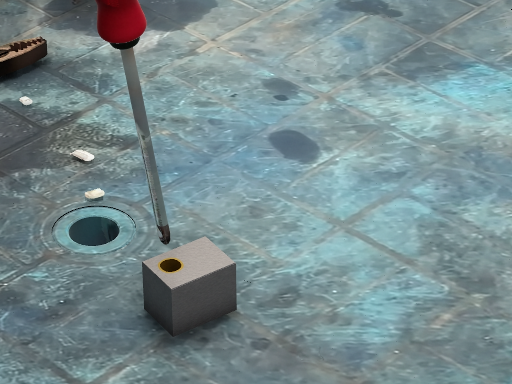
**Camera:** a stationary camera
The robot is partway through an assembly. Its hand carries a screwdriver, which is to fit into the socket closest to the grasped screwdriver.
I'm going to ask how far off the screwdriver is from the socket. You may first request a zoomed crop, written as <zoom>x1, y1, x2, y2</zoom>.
<zoom>120, 190, 240, 310</zoom>
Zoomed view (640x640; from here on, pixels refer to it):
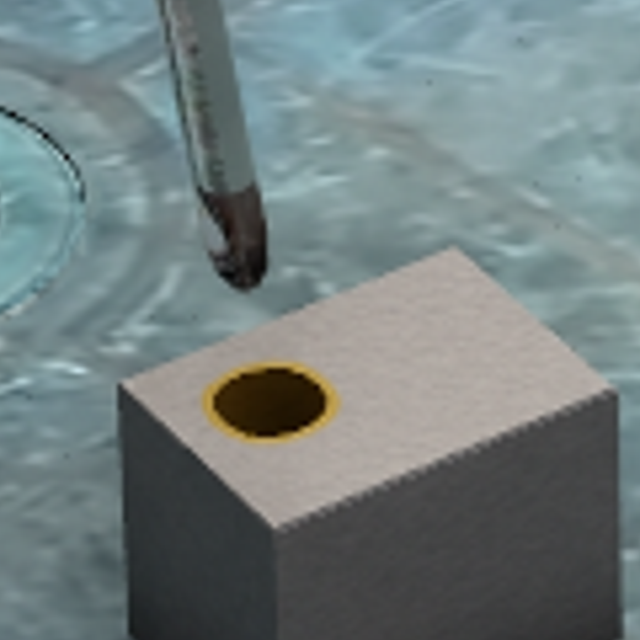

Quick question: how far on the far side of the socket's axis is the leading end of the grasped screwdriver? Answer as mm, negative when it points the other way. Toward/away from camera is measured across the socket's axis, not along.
-2.5

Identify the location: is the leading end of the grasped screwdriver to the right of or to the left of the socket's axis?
Left

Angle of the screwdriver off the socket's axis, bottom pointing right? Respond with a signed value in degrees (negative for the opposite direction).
7.2

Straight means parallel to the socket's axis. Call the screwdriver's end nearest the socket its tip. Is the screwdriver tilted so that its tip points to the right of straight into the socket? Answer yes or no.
yes

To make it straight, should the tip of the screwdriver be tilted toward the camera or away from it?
The tip should be tilted 3.3° toward the camera.

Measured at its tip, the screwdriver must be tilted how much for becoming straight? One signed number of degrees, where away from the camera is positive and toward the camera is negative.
-3.3°
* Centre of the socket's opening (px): x=270, y=402
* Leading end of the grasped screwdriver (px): x=246, y=288
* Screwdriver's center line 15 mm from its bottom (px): x=220, y=162
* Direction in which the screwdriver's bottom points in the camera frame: [0.13, 0.77, 0.62]
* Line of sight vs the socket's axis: 52.8 degrees
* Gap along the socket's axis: 14.9 mm
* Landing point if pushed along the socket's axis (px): x=251, y=419
